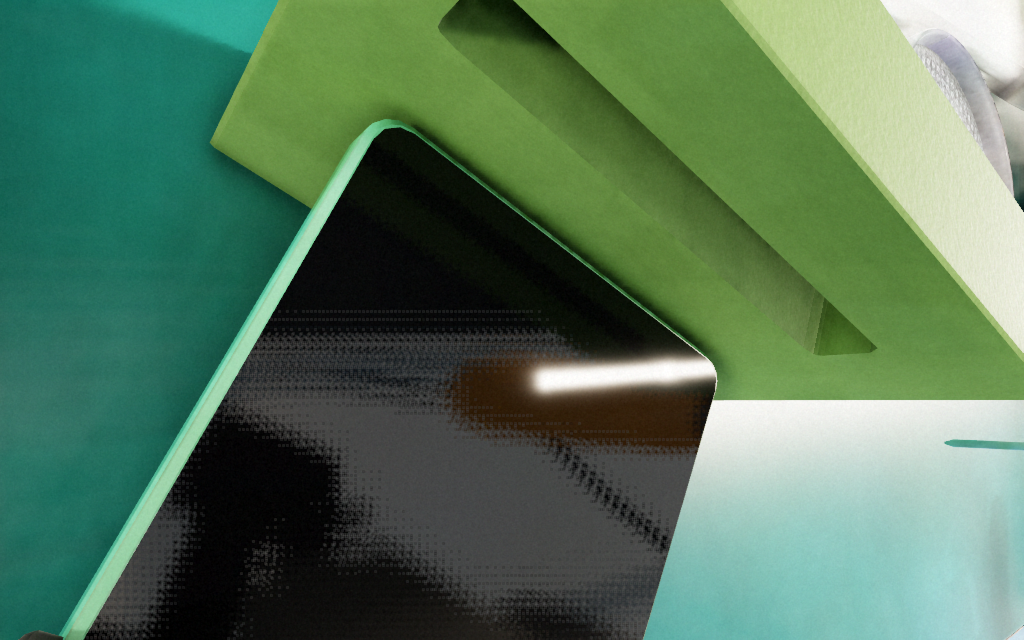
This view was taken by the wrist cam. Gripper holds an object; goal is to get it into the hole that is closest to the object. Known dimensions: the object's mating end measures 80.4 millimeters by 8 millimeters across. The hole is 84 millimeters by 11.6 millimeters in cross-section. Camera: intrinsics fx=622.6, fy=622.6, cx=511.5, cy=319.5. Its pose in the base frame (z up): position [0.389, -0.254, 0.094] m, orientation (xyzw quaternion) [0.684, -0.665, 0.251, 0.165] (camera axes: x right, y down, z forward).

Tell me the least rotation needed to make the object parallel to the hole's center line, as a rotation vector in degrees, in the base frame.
[1, 2, 0]

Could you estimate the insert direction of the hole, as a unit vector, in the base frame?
[0.90, -0.43, 0.00]

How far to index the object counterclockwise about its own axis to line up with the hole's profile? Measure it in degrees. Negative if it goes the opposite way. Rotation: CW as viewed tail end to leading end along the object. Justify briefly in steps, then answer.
Across its leading end, its midline runs from [384, 117] to [705, 361]
Matched to the hole, that would run from [384, 117] to [705, 361]
So it's rolled about 0°
So: 0

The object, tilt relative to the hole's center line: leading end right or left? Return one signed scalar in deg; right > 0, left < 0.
2

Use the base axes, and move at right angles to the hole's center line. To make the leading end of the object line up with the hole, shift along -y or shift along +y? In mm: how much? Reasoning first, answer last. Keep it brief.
Move right ≈ 15.7 mm, along [-0.35, -0.72, 0.60]
Move farther from the camera ≈ -19.9 mm, along [-0.26, -0.54, -0.80]
y: 15.7 × -0.72 + -19.9 × -0.54 = -0.6 mm
So: 0.6 mm -y

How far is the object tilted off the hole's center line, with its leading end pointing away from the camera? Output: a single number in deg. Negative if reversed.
-1

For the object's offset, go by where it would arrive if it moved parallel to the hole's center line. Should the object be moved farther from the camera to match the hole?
No

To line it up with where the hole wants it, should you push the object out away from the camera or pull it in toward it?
Pull in
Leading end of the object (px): [570, 259]
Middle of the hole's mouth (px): [693, 216]
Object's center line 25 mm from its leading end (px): [517, 390]
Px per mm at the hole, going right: 7.3
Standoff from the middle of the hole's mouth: 1.7 mm
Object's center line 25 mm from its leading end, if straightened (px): [521, 391]
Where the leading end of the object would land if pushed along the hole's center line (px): [573, 250]
